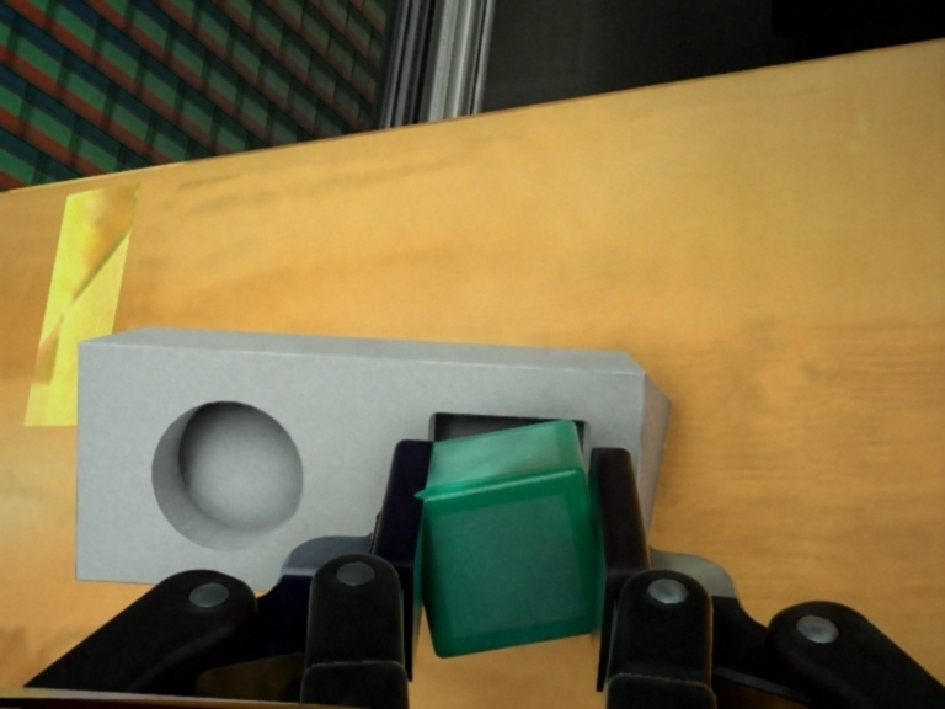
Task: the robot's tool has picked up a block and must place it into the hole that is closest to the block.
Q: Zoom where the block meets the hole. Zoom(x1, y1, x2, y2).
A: zoom(360, 380, 670, 690)
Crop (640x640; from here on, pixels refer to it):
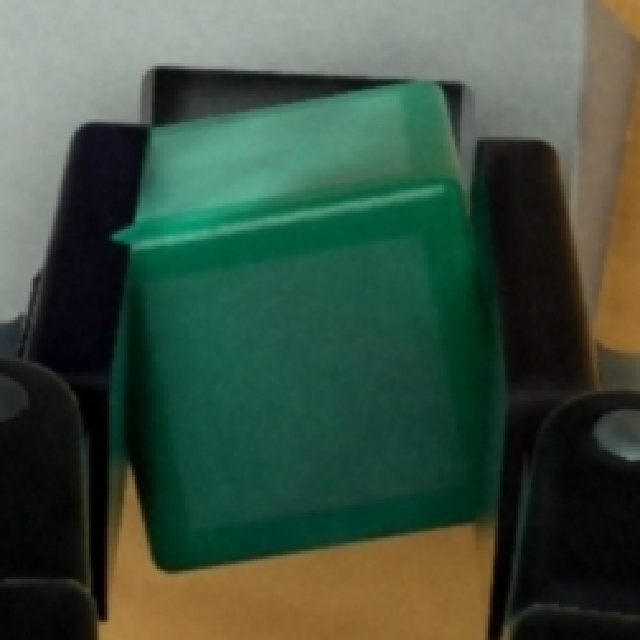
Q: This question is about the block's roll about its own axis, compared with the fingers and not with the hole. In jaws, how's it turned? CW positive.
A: -14°
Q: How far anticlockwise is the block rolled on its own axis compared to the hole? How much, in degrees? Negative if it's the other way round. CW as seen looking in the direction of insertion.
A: 14
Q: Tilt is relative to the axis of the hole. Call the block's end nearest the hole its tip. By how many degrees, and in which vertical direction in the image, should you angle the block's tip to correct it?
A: 6° down
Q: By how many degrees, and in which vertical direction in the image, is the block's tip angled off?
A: 6° up
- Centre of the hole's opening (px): (300, 231)
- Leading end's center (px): (305, 252)
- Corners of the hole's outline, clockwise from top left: (142, 64), (476, 83), (457, 397), (127, 377)
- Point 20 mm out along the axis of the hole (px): (298, 286)
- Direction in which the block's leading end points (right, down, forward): [0.03, -0.21, 0.98]
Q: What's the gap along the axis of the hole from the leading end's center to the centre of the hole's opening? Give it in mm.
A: Can't tell exactly from nearly end-on: roughly 1 to 23 mm. A side view would help.
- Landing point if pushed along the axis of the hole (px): (306, 231)
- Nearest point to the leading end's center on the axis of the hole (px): (299, 253)
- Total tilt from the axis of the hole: 6°
